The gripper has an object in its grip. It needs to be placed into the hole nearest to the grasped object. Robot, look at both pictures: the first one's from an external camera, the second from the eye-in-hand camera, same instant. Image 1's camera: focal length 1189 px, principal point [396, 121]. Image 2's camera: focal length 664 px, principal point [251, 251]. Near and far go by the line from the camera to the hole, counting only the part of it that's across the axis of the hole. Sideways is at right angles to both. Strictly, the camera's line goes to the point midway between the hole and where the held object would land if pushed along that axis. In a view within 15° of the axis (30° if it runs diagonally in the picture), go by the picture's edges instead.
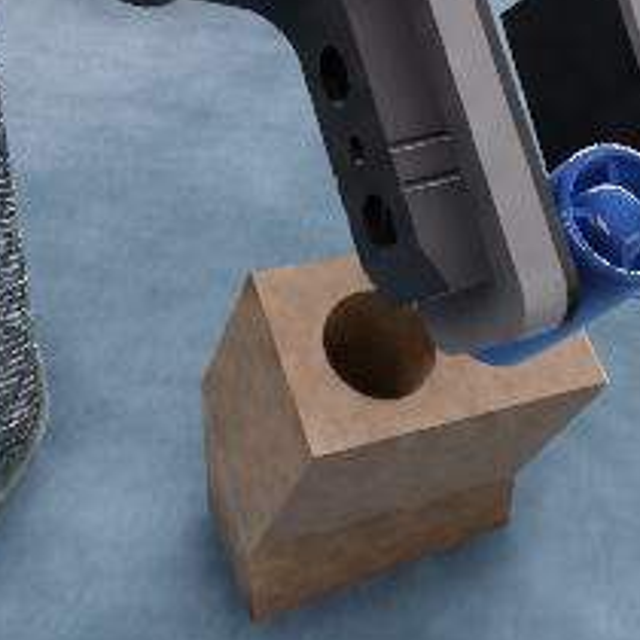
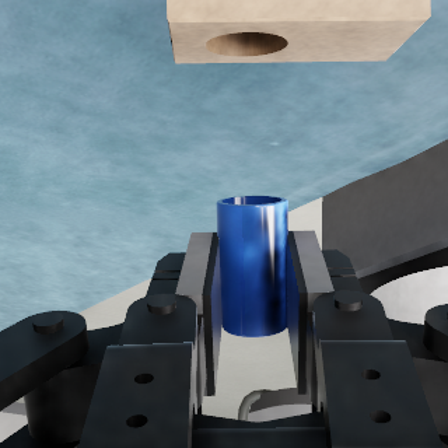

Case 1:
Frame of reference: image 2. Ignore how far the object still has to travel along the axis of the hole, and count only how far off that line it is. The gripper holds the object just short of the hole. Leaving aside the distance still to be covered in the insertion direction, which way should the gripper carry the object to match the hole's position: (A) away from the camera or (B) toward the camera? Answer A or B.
B
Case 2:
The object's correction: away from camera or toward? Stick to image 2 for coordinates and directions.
Toward the camera.
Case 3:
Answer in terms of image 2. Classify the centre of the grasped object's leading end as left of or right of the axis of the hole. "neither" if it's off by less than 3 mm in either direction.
neither
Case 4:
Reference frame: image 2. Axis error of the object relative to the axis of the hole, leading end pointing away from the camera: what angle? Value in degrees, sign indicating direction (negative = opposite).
-11
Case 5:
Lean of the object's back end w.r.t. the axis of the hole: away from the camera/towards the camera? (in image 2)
Away
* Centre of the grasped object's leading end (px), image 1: [494, 301]
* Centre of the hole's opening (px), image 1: [380, 343]
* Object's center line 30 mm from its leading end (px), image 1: [625, 213]
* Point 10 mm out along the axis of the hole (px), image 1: [401, 311]
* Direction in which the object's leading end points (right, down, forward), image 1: [-0.37, 0.42, 0.83]
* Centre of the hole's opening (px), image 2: [246, 45]
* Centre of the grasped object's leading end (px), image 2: [251, 200]
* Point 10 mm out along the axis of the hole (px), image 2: [247, 93]
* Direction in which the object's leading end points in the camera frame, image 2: [-0.02, -0.98, -0.22]
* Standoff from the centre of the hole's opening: 32 mm
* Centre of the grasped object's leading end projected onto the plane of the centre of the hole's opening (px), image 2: [247, 58]
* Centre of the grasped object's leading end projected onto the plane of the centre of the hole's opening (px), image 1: [411, 409]
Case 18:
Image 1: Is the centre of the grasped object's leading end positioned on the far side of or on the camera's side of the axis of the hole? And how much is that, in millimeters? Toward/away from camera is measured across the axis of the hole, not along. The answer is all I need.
Camera's side, 6 mm
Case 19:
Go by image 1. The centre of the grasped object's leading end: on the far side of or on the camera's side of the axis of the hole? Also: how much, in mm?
Camera's side, 6 mm
